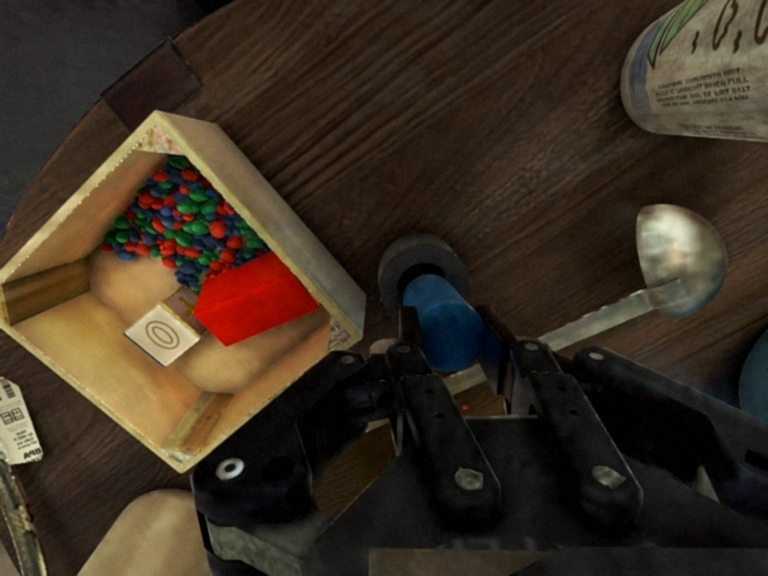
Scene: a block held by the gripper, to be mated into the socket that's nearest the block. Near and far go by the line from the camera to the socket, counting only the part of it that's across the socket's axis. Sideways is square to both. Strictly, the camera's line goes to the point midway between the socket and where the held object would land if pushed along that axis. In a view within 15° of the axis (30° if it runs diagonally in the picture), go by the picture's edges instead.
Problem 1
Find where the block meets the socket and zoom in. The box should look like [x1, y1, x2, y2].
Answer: [340, 220, 510, 390]
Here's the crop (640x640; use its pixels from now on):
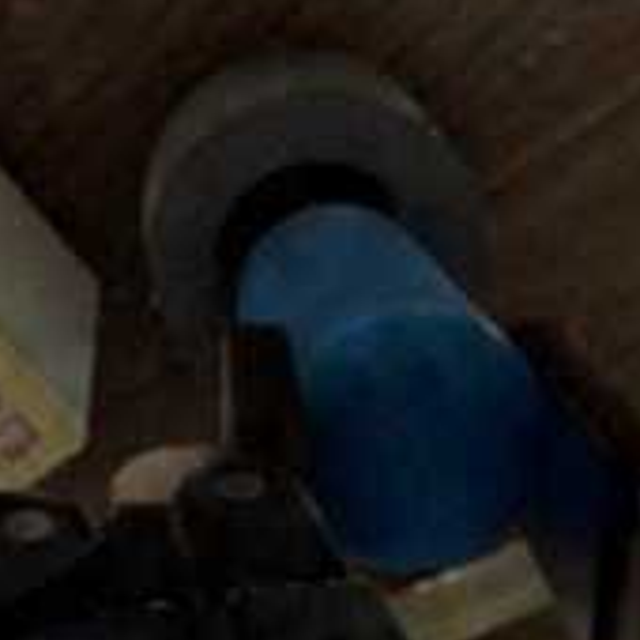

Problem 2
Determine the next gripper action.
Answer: Tilt the block's tail end 3° left and 5° away from the camera, pivoting on its leading end. Move the block 6 mm toward the camera. Then slide it straight in.
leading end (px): (333, 299)
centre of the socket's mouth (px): (316, 260)
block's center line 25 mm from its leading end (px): (361, 349)
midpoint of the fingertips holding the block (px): (387, 398)
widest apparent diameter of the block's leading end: 198 px
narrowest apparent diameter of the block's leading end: 189 px
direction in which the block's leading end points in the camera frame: [-0.03, -0.23, 0.97]
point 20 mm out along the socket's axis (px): (333, 308)
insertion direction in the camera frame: [-0.01, -0.32, 0.95]
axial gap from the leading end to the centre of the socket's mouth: 2 mm
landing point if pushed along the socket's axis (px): (332, 296)
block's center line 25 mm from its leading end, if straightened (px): (357, 366)
